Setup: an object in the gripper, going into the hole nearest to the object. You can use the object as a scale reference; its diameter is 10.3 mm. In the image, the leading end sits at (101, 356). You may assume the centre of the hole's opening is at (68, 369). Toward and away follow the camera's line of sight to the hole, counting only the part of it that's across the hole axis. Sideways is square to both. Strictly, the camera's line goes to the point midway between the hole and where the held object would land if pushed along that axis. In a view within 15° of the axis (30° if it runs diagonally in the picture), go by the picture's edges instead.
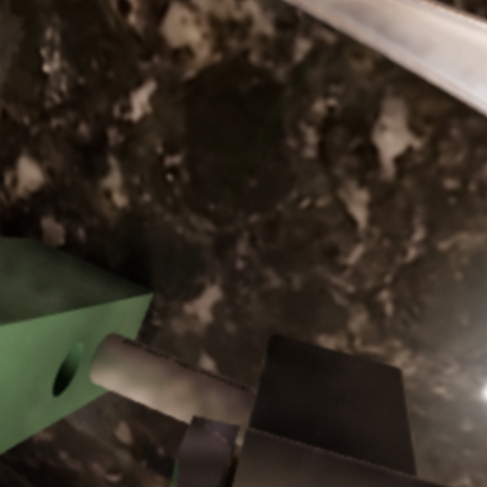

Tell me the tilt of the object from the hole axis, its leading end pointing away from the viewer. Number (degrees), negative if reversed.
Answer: 9
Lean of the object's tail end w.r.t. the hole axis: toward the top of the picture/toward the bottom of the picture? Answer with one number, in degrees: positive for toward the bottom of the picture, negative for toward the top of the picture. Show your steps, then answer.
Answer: Leading end at (101, 356)
20 mm back along its center line: (192, 394)
If it were straight, that would be at (193, 400)
The difference has a component of 4.9 px toward the top of the picture
At about 5.5 px/mm, that's 4.9 / 5.5 = 0.9 mm
Its tail end leans asin(0.9 / 20) = 3° that way, so its leading end points toward the bottom of the picture
Answer: -3
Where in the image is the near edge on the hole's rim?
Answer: (60, 366)
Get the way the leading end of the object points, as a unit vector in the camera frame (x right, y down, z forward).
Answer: [-0.90, -0.27, 0.35]
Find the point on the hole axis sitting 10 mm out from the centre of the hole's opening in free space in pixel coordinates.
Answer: (112, 391)
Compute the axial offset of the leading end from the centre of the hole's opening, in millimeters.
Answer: 5.0 mm
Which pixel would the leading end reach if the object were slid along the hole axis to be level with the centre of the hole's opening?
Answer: (79, 346)
